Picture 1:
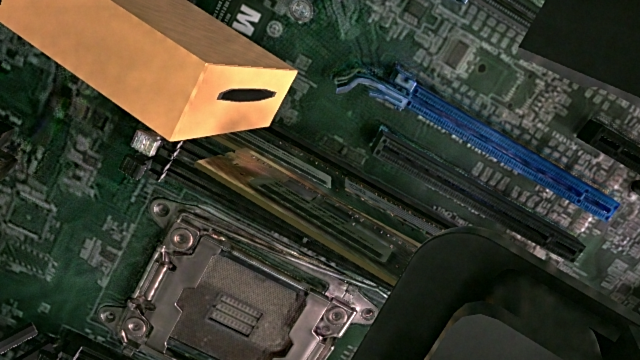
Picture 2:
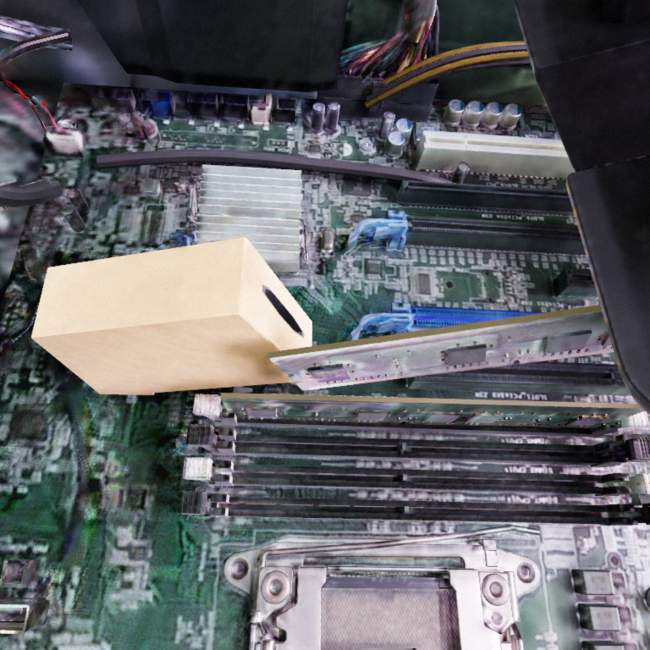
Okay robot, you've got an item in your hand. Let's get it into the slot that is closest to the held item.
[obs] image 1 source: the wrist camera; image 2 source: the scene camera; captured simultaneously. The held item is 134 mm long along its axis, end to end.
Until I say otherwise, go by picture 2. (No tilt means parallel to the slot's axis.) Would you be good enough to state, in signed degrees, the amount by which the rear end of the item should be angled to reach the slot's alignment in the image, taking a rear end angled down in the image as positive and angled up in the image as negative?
+3°
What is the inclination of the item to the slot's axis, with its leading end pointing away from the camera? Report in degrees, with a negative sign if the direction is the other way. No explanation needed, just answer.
-3
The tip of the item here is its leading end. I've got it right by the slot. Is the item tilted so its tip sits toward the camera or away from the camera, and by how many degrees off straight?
Tip toward the camera, 3°
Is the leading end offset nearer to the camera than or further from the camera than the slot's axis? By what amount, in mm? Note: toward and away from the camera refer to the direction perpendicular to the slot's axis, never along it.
Nearer, 8.9 mm
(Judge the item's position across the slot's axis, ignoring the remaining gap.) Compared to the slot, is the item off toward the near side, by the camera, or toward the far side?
Toward the near side, 8.9 mm.
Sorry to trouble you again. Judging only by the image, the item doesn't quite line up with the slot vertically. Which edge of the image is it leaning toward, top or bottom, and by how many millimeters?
Bottom, 16.6 mm
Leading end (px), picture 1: (222,155)
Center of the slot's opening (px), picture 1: (249,95)
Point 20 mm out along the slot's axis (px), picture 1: (308,133)
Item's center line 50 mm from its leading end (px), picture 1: (375,245)
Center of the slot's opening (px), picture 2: (285,314)
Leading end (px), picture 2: (286,373)
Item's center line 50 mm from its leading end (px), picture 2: (475,348)
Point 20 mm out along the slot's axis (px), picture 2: (352,306)
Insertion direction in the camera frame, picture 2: [-0.96, 0.10, 0.25]
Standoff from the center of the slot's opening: 1.8 mm
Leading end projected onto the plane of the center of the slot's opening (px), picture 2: (280,374)
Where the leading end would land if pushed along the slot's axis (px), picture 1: (217,152)
